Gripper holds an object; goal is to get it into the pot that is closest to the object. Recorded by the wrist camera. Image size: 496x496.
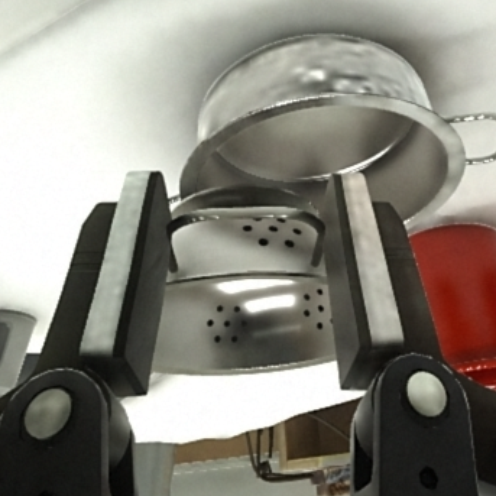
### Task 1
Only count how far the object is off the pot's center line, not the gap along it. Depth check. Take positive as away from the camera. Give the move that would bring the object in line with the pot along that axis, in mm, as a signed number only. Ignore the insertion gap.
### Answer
-11.5
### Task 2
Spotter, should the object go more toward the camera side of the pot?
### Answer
Yes
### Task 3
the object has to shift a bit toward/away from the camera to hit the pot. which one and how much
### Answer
toward, 11.5 mm
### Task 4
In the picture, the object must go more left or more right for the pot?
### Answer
More right
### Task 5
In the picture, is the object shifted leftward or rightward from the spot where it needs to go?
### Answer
It's shifted leftward.
